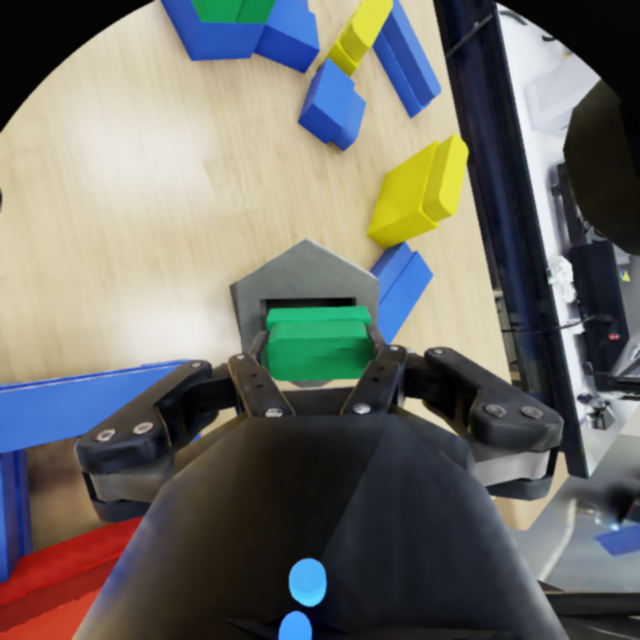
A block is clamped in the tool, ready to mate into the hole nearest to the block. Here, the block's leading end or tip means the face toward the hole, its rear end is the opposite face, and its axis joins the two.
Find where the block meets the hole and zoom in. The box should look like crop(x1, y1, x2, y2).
crop(200, 210, 420, 430)
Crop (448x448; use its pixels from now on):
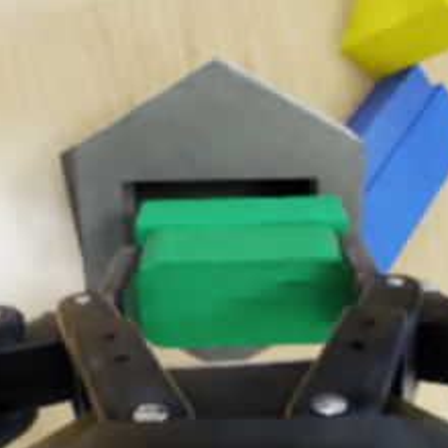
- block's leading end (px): (241, 241)
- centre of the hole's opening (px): (221, 227)
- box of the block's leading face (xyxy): [141, 195, 338, 285]
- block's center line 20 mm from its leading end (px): (242, 270)
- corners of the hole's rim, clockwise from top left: (120, 181), (318, 177), (316, 271), (128, 275)
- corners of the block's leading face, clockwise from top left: (141, 200), (338, 195), (334, 280), (150, 285)
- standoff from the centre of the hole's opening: 6.7 mm
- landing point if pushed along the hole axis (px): (241, 235)
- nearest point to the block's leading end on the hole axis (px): (220, 234)
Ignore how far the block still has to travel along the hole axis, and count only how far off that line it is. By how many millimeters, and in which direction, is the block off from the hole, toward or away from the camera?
2.5 mm away from the camera
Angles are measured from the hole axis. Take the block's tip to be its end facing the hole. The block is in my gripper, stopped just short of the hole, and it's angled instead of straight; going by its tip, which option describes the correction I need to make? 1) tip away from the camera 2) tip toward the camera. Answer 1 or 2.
1
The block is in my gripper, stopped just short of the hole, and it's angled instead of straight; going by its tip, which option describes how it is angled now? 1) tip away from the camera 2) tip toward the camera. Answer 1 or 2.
2
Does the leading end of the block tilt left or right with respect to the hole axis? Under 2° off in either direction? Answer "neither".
neither
